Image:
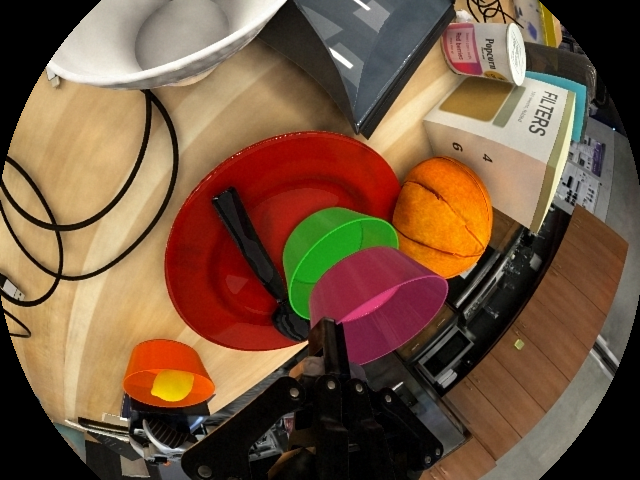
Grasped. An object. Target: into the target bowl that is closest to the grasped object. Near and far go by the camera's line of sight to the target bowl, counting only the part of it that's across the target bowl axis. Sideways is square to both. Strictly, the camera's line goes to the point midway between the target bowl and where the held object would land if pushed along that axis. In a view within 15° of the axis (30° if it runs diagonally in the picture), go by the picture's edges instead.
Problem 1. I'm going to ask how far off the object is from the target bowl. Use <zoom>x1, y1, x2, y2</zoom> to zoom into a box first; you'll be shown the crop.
<zoom>280, 160, 460, 340</zoom>
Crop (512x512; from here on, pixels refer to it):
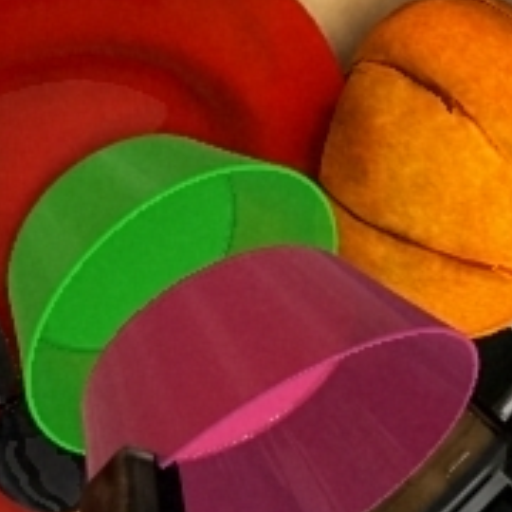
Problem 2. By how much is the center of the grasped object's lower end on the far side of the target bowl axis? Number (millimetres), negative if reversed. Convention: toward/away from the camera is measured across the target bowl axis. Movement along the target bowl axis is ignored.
1.9
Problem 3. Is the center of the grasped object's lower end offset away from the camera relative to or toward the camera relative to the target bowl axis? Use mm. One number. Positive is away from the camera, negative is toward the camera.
1.9
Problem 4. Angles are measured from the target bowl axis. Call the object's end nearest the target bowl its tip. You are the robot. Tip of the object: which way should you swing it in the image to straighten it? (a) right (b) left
b
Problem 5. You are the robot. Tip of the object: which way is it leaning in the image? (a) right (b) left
a
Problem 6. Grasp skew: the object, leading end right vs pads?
No
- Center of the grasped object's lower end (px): (227, 364)
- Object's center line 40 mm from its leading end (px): (289, 465)
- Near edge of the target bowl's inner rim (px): (112, 234)
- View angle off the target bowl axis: 56°
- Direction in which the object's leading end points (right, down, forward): [-0.32, -0.58, 0.75]
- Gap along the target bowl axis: 15.8 mm
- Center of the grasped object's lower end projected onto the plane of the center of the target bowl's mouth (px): (199, 333)
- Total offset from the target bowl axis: 1.9 mm
